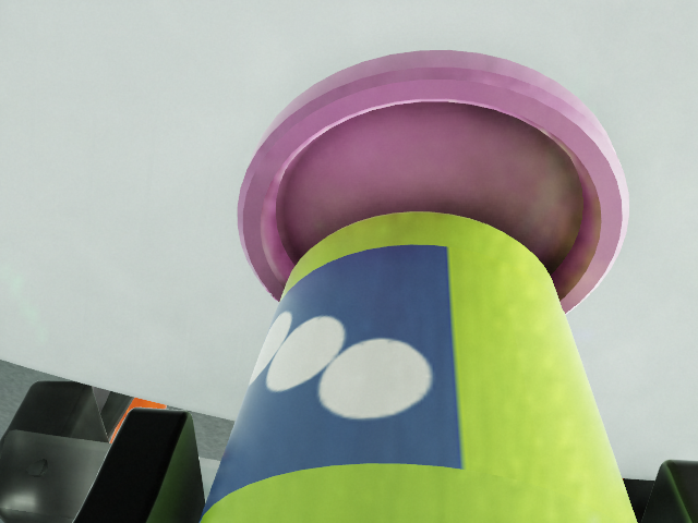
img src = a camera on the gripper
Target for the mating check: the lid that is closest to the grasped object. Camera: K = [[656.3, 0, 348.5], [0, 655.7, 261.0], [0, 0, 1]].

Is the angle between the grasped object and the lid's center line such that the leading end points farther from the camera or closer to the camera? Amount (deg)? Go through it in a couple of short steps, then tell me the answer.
Leading end at (416,307)
30 mm back along its center line: (403,510)
If it were straight, that would be at (404,510)
The difference has a component of 0.3 px farther from the camera
At about 4.49 px/mm, that's 0.3 / 4.49 = 0.1 mm
Its rear end leans asin(0.1 / 30) = 0° that way
Final answer: 0°
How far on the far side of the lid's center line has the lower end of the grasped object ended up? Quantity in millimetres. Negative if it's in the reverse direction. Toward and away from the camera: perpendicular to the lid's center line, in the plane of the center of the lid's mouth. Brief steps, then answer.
Leading end at (416,307), lid at (423,243)
Gap along the axis ≈ 1.7 mm
Pushed straight in, it lands at (416,298)
Its miss has a component of 55.5 px farther from the camera
Scale that way ≈ 5.3 px/mm
Offset = 55.5 / 5.3 = 10.5 mm
Final answer: +10.5
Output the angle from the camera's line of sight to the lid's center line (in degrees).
41°
